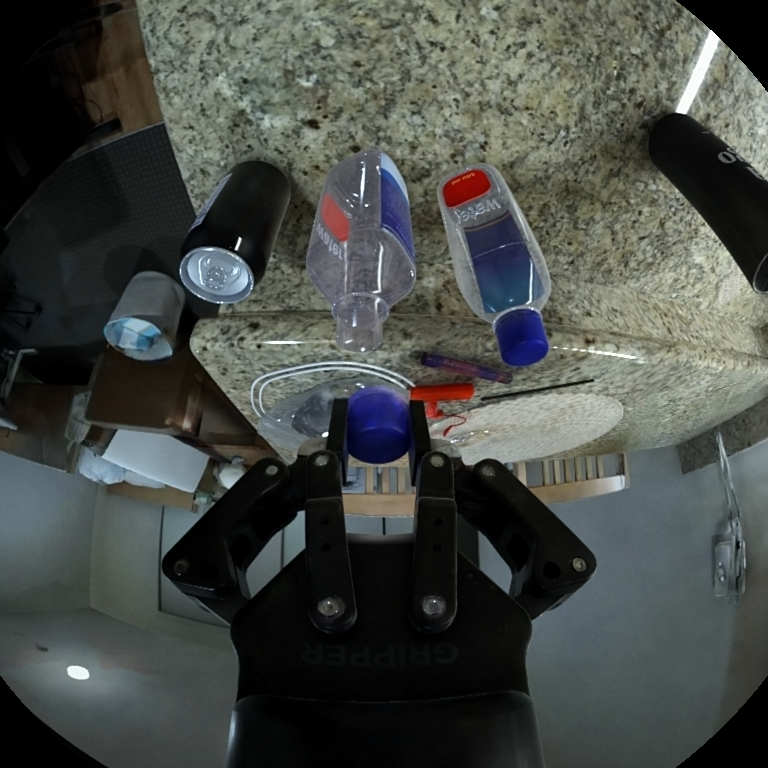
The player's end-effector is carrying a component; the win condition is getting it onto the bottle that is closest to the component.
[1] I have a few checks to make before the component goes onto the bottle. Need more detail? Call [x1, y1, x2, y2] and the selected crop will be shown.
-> [270, 250, 470, 450]
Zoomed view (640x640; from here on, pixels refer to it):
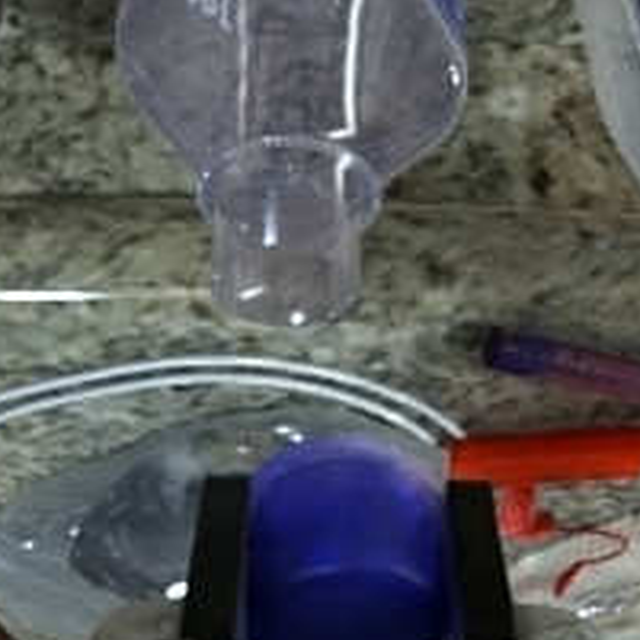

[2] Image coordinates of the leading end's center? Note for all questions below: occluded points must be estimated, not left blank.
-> (343, 508)

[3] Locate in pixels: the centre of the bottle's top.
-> (284, 287)

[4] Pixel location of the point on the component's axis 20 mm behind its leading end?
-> (344, 614)

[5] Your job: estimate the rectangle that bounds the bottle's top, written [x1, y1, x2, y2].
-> [210, 242, 361, 327]

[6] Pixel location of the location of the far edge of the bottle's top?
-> (285, 327)

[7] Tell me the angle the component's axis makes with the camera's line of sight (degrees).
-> 47 deg

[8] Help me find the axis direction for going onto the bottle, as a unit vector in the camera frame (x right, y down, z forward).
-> [-0.01, -0.89, 0.45]

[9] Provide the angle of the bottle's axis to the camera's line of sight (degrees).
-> 56 deg

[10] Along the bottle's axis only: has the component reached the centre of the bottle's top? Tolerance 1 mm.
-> no

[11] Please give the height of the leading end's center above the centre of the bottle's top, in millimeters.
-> 39.2 mm

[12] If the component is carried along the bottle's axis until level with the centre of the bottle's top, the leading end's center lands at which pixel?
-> (343, 292)

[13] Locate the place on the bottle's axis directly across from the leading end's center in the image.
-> (278, 505)

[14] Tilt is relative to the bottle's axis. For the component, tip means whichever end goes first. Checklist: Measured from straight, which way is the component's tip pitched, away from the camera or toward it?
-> The tip is pitched 21° away from the camera.

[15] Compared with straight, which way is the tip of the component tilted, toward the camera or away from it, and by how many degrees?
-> Away from the camera, 21°
